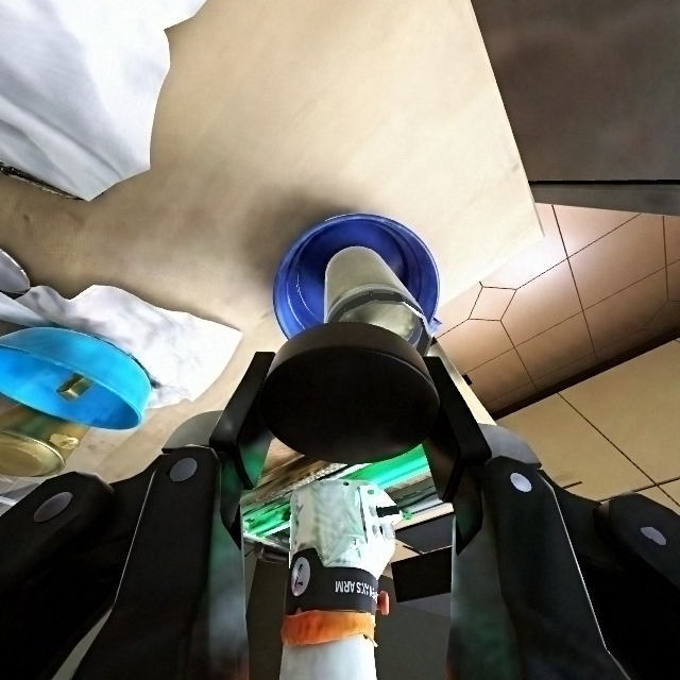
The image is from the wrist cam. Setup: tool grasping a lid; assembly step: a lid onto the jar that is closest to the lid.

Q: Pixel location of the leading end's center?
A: [348, 386]
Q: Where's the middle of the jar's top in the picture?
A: [378, 348]
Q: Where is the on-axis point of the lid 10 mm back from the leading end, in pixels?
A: [348, 410]
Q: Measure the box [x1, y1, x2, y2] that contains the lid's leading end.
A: [270, 319, 427, 434]
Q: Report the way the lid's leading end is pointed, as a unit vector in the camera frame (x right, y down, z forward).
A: [0.02, -0.55, 0.84]
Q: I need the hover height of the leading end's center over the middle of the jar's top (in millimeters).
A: 26.3 mm
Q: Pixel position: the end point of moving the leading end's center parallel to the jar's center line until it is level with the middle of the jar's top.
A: [344, 343]
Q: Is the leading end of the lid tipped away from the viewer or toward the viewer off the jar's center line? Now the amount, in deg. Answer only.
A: away, 1 degree
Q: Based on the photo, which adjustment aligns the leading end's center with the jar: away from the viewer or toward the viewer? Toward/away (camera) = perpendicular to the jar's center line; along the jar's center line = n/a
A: away
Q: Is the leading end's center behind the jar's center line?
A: no
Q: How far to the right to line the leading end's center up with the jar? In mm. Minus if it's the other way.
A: 14.1
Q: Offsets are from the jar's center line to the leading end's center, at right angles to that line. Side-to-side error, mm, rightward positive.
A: -14.1 mm
